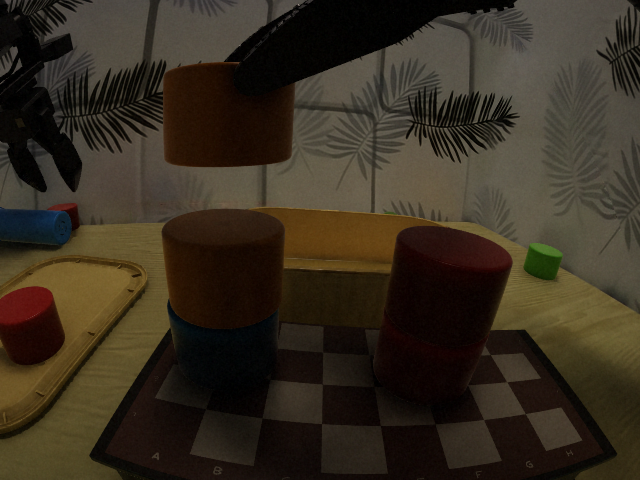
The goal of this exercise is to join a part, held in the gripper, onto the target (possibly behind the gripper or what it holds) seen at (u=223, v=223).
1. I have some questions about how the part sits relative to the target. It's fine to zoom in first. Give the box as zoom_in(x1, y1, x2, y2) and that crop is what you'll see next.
zoom_in(100, 0, 360, 260)
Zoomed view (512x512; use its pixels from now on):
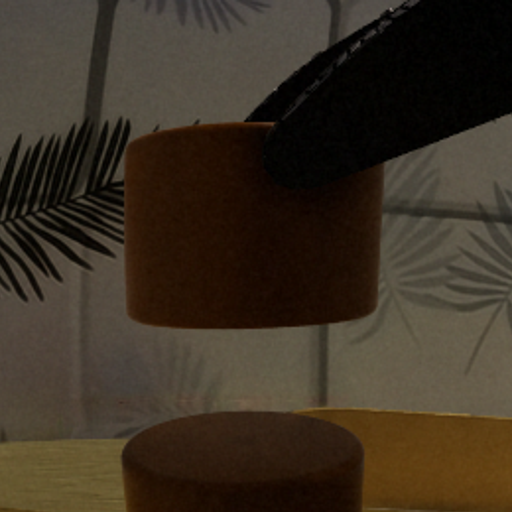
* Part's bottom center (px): (251, 312)
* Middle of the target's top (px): (242, 440)
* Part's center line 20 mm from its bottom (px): (253, 219)
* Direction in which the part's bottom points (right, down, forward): [-0.06, 0.93, 0.36]
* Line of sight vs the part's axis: 83°
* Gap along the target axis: 27.8 mm
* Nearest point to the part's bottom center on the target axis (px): (242, 313)
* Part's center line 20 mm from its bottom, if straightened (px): (255, 219)
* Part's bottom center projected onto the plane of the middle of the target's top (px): (251, 436)

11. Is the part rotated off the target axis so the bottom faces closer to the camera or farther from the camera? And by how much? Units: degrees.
1° farther

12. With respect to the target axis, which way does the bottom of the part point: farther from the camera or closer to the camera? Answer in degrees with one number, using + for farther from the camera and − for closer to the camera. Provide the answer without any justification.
1

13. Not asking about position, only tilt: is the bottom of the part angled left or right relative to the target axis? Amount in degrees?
1° right

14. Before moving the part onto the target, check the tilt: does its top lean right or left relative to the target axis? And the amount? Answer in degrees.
1° left

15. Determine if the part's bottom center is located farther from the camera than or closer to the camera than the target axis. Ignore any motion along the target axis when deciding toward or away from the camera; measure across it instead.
Farther
